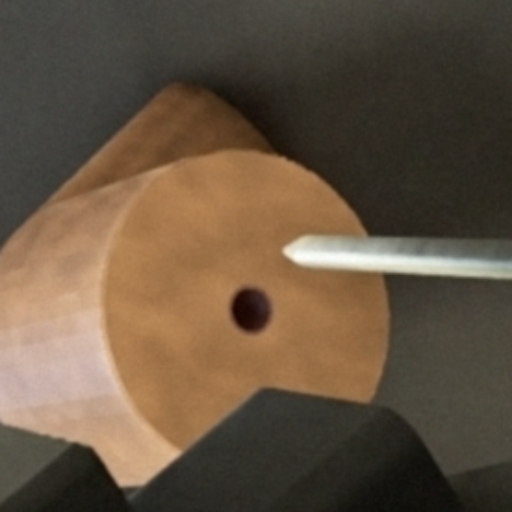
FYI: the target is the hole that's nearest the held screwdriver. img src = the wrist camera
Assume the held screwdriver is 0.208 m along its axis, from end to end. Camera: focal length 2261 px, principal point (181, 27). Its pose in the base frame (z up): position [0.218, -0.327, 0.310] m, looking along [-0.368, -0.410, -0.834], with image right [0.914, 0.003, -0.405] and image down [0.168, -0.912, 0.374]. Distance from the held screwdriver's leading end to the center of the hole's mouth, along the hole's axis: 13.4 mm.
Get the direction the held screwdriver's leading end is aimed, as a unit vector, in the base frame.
[-0.71, -0.43, -0.55]
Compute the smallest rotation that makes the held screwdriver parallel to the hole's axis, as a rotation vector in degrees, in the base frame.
[-6, 3, 5]
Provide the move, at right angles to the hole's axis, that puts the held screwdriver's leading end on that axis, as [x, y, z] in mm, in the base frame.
[2.9, -5.4, 2.0]
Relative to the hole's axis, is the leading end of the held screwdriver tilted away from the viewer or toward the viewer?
Away
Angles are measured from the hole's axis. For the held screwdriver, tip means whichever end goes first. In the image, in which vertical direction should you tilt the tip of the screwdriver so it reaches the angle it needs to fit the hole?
Down
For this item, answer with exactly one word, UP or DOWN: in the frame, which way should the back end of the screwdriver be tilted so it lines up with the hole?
UP
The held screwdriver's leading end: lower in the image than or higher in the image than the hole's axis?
Higher
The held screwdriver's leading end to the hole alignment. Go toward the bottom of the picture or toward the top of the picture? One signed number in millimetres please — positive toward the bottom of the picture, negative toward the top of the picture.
6
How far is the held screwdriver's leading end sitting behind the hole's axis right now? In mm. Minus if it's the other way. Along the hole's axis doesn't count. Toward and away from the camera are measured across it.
0
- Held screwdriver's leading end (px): (286, 250)
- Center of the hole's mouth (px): (250, 310)
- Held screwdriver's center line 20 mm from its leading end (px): (365, 254)
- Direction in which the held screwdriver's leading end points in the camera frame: [-0.43, 0.07, 0.90]
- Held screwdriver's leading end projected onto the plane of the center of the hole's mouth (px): (236, 262)
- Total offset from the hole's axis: 6 mm
